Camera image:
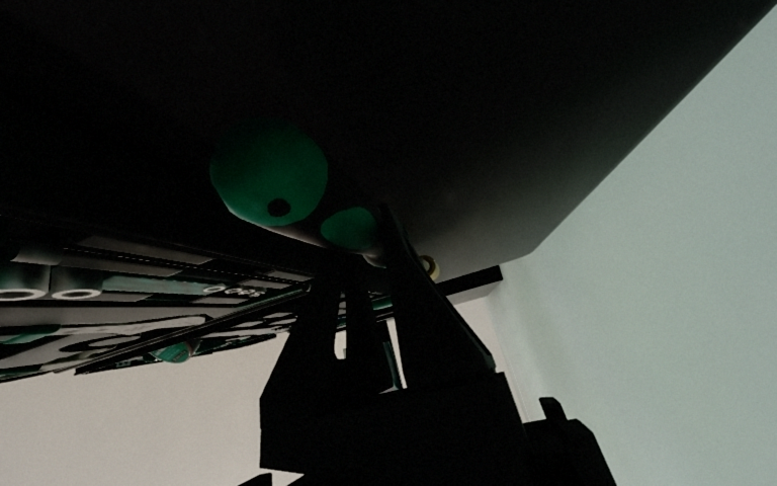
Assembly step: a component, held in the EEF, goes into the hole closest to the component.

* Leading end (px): (424, 266)
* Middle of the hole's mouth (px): (424, 266)
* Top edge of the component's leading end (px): (423, 261)
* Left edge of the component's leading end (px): (418, 266)
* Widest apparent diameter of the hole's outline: 14 px
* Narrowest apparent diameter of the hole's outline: 13 px
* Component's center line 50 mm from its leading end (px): (410, 258)
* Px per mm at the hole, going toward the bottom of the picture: 1.1
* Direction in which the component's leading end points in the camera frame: [0.32, 0.20, 0.93]
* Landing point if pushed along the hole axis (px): (425, 267)

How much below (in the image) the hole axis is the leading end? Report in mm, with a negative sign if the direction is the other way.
1

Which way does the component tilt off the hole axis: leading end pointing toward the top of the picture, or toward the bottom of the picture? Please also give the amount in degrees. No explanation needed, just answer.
Up, 0.9 degrees

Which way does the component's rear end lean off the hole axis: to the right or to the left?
Left
